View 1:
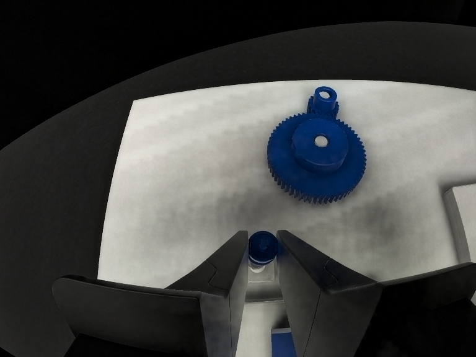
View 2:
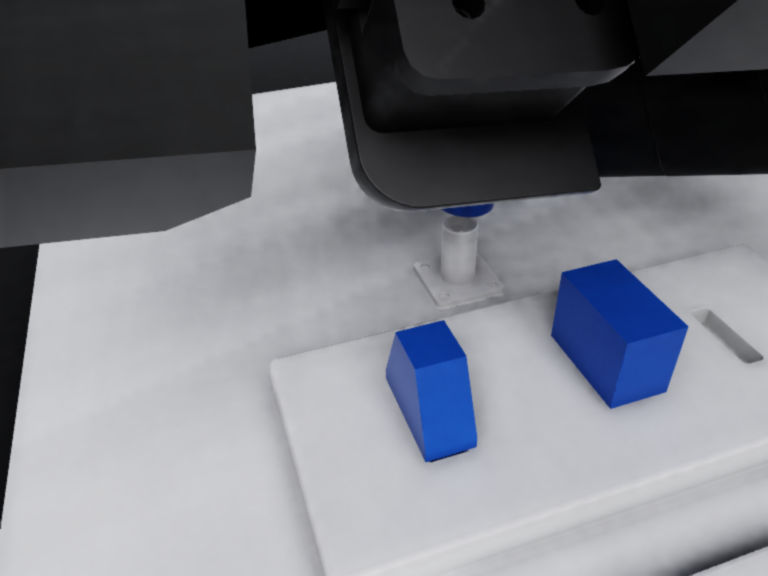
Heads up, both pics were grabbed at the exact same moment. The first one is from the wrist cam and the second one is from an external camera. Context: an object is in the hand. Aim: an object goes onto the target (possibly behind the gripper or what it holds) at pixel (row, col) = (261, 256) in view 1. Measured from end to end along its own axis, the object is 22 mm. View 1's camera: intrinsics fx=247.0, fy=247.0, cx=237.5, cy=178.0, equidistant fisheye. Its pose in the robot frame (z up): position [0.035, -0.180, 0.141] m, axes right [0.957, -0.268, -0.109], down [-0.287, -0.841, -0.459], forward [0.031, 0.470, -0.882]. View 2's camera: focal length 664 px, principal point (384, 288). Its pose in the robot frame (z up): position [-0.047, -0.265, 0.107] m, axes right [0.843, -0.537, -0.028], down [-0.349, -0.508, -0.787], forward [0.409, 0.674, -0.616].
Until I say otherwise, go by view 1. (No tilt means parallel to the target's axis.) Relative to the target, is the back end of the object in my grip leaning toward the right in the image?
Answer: Yes

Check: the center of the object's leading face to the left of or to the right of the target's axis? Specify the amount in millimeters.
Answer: 2.4 mm right

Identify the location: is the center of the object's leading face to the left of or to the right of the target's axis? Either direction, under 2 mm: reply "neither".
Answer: right

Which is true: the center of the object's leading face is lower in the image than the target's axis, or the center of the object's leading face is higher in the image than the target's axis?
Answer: higher

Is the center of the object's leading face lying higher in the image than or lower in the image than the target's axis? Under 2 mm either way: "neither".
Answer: higher

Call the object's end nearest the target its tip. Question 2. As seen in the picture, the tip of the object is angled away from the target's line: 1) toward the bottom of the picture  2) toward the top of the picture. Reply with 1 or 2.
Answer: 2
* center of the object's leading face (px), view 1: (260, 251)
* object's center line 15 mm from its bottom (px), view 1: (263, 245)
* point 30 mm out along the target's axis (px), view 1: (252, 249)
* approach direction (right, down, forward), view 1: [0.11, 0.46, 0.88]
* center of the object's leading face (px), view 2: (463, 202)
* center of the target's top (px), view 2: (460, 223)
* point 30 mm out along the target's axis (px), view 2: (466, 99)
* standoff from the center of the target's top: 2.8 mm
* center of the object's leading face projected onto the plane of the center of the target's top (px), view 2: (463, 212)
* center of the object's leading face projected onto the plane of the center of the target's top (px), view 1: (261, 252)

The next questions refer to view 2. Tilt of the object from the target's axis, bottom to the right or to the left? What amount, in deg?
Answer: 5° left

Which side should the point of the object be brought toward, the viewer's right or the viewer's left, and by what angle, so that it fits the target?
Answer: The viewer's right, 5°
